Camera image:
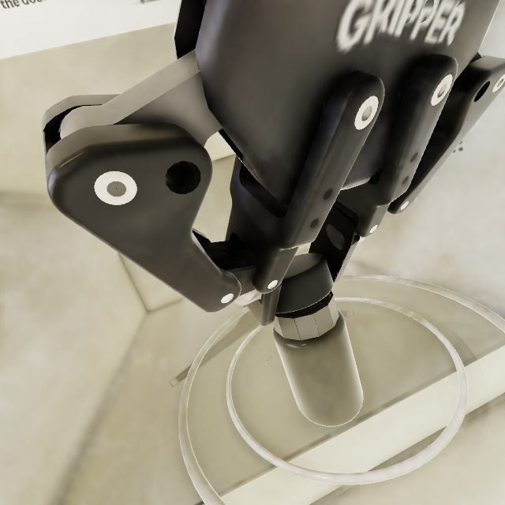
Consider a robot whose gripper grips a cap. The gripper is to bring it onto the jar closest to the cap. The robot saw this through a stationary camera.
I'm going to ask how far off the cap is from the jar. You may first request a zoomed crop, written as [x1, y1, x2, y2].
[250, 220, 380, 350]
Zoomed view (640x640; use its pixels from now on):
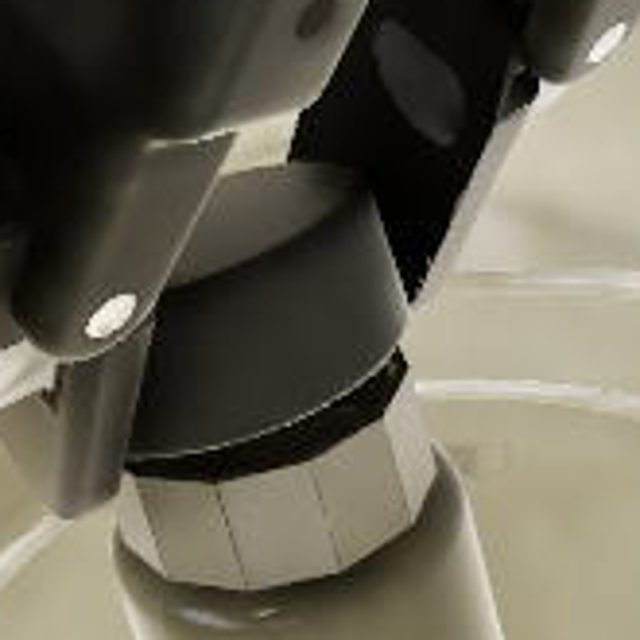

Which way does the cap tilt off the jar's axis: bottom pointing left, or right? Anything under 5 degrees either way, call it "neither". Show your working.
Bottom at (225, 365)
10 mm back along its center line: (197, 286)
If it were straight, that would be at (202, 288)
The difference has a component of 4.9 px left
At about 8.87 px/mm, that's 4.9 / 8.87 = 0.6 mm
Its tail end leans asin(0.6 / 10) = 3° that way, so its bottom points right
Final answer: neither

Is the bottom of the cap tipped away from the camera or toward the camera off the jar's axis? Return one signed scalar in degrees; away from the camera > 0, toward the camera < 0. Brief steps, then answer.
If it were straight, the cap would be seen about 62° from end-on
It's seen about 68° from end-on
Its tail end leans 68 - 62 = 6° away from the camera, so its bottom points toward the camera
Final answer: -6

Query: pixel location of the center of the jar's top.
(241, 386)

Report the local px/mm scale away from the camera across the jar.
4.3

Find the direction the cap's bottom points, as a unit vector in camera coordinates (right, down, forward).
[0.36, 0.92, 0.15]

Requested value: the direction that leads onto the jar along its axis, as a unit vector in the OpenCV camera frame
[0.31, 0.92, 0.26]

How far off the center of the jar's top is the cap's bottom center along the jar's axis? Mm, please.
2.6 mm

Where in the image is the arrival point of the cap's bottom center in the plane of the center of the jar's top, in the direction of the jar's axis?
(231, 384)

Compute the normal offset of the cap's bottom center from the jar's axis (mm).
1.5 mm
